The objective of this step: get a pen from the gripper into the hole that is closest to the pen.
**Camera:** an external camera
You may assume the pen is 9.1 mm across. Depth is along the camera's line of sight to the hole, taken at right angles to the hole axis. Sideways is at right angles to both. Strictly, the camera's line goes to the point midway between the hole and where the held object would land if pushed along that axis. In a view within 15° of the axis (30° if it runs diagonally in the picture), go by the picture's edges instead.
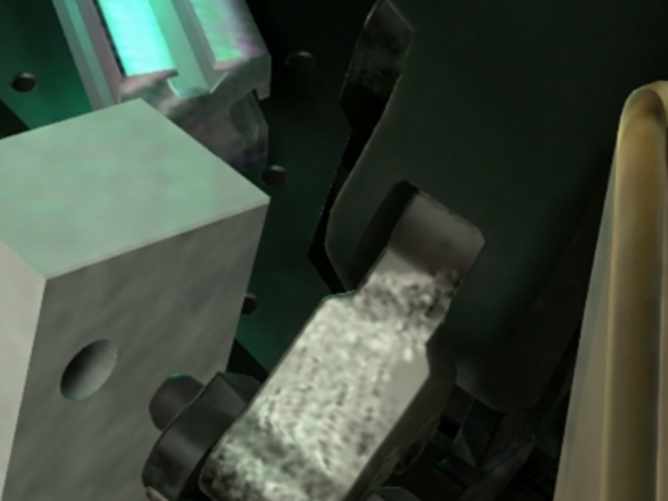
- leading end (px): (163, 394)
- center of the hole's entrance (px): (89, 370)
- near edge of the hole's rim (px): (73, 356)
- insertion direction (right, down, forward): [-0.64, -0.53, 0.56]
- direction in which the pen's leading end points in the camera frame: [-0.76, -0.54, 0.37]
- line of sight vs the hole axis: 57 degrees
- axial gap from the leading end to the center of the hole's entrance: 15.0 mm
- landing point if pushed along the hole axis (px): (97, 337)
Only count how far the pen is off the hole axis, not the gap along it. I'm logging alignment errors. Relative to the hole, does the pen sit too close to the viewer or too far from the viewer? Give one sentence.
It sits too close to the viewer.
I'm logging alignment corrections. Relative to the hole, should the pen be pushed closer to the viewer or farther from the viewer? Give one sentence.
It should be pushed farther from the viewer.
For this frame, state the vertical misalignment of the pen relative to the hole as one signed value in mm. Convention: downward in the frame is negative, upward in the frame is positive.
+4.5 mm
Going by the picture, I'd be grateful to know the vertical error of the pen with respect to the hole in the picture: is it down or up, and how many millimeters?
Up, 4.5 mm
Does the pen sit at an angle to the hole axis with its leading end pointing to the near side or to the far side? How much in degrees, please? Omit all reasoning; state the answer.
12 degrees to the near side
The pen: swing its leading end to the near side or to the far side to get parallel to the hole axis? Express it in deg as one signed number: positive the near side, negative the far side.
-12
